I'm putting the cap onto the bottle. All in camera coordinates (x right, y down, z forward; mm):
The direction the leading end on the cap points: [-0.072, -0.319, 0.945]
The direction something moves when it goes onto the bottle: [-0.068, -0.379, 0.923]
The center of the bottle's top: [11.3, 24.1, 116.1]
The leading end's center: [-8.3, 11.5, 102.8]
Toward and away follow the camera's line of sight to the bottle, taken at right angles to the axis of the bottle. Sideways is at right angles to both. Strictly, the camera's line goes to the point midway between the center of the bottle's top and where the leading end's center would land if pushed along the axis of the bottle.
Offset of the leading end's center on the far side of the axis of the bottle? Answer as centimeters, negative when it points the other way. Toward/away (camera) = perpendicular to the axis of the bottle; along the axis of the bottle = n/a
-1.93
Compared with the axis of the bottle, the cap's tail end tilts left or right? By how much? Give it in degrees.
1° right
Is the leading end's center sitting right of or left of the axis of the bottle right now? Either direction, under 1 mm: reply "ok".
left
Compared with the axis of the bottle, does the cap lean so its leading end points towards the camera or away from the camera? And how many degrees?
4° away
